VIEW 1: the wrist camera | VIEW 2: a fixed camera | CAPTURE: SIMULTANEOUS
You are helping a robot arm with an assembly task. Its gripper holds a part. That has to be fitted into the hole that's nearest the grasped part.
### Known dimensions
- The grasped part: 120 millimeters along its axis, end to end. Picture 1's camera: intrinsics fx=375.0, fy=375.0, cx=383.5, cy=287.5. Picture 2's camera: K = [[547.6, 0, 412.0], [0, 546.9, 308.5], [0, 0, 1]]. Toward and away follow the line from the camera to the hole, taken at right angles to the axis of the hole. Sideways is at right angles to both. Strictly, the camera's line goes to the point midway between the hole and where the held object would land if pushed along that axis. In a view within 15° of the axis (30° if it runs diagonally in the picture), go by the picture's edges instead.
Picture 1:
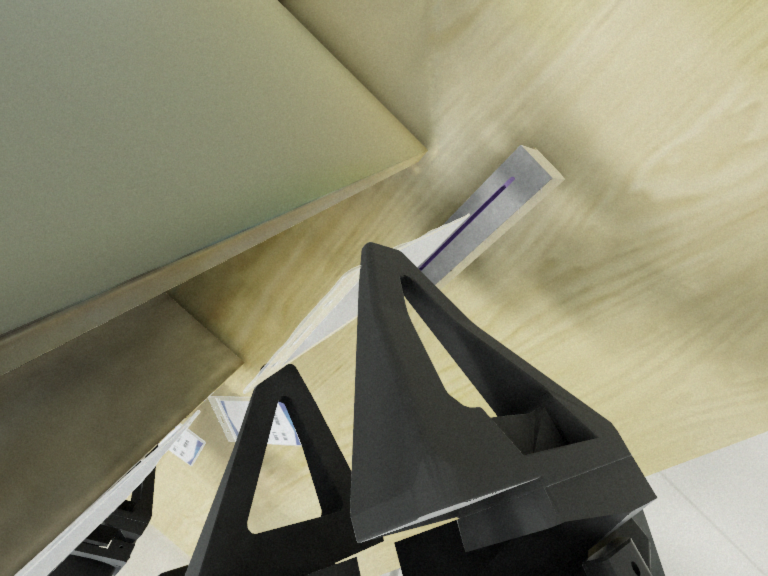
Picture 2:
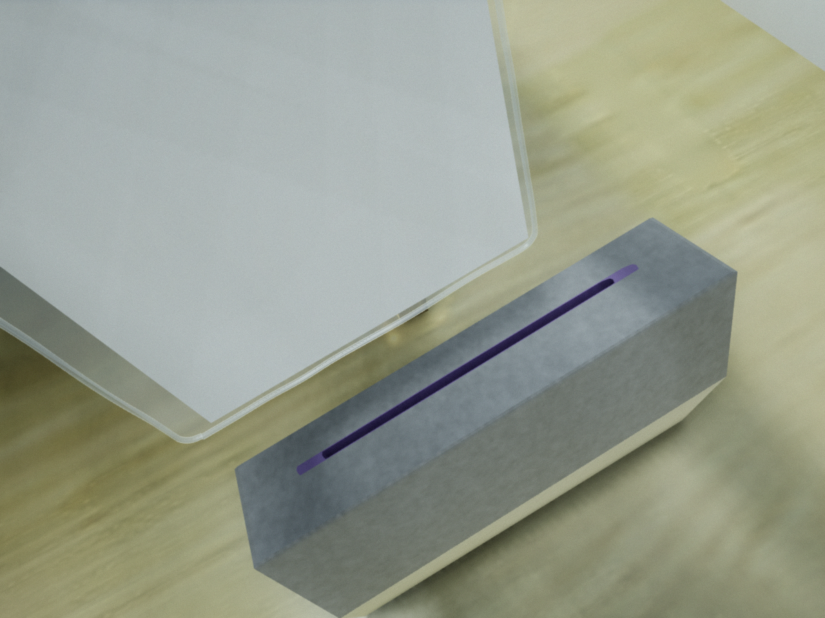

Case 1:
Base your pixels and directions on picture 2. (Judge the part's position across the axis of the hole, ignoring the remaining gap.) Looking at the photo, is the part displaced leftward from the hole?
Yes
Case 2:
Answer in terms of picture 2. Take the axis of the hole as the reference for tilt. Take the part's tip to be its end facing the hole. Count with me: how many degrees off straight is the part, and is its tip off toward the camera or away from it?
6 degrees, away from the camera.
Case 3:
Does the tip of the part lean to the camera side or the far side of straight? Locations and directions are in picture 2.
It leans to the far side, by 6°.
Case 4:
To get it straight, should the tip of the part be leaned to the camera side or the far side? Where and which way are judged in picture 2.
Lean it 6° to the camera side.
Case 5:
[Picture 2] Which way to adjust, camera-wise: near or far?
Far.
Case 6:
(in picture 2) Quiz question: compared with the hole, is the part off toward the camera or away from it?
Toward it
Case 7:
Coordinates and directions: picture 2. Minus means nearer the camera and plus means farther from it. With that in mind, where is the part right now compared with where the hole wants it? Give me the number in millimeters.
-4 mm
